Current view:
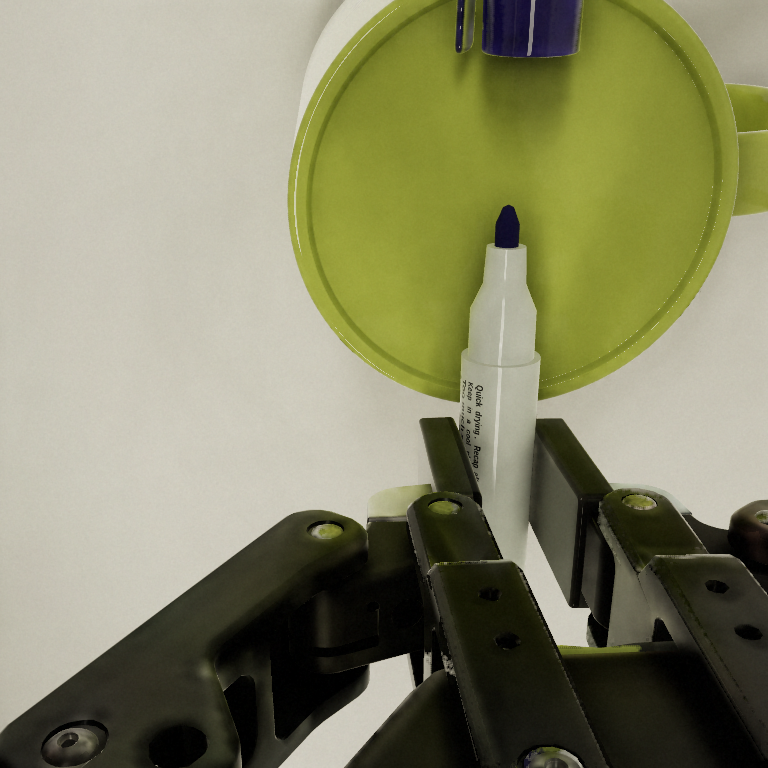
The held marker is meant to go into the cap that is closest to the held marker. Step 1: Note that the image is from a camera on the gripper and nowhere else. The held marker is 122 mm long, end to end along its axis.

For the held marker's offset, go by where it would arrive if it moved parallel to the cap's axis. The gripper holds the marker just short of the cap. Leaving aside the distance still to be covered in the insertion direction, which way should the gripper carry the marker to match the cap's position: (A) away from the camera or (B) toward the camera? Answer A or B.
B
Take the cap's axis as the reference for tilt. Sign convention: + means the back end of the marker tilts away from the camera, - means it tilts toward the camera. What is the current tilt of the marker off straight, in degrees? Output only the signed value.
-8
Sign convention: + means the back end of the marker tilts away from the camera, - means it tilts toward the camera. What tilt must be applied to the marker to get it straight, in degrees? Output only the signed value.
+8
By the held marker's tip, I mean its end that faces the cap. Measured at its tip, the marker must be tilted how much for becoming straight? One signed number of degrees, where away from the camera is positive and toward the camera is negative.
-8°
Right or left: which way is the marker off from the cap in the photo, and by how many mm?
Left, 2 mm
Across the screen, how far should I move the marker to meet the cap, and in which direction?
2 mm to the right
